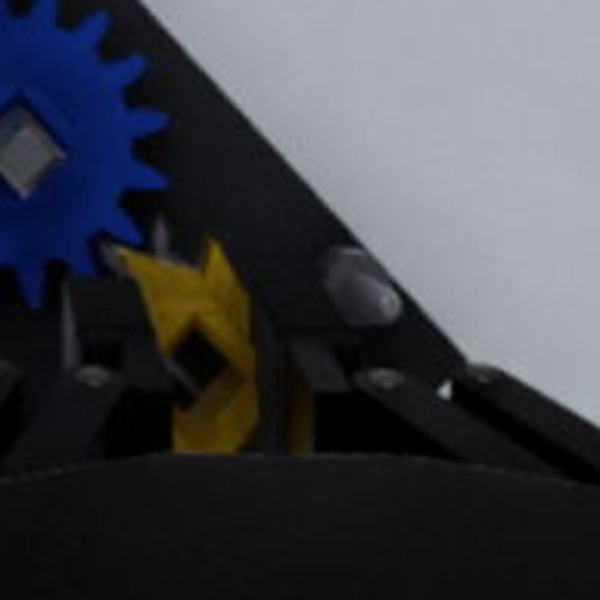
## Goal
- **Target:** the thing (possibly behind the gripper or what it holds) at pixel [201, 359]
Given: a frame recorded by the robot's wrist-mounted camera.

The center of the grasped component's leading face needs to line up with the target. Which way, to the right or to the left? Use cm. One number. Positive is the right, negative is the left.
+0.30
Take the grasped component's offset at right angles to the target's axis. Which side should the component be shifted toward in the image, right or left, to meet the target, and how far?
Right, 3.0 mm
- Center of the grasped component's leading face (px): (180, 358)
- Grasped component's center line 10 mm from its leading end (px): (193, 375)
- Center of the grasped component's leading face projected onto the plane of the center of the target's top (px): (178, 355)
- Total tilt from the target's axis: 0°
